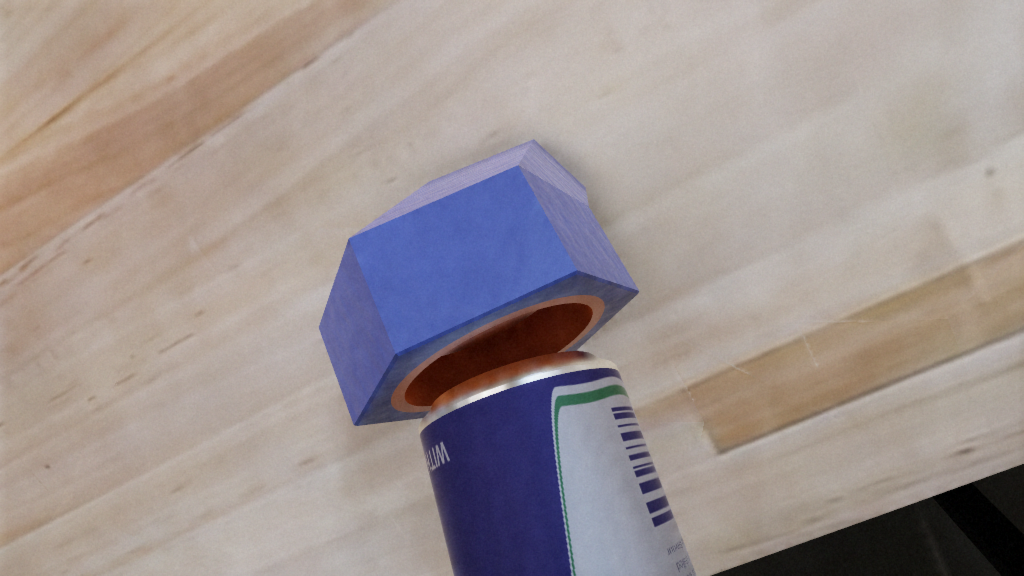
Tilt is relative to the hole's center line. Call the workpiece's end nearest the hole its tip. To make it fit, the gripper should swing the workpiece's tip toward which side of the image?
Left

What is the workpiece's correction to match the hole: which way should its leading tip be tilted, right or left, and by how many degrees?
Left, 8.3 degrees

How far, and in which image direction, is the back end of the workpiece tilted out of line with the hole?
8.3° to the left

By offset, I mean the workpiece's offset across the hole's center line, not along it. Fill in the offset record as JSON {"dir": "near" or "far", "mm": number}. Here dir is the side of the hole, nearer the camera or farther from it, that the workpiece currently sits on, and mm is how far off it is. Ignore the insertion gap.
{"dir": "near", "mm": 3.6}

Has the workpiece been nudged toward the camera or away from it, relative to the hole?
Toward it
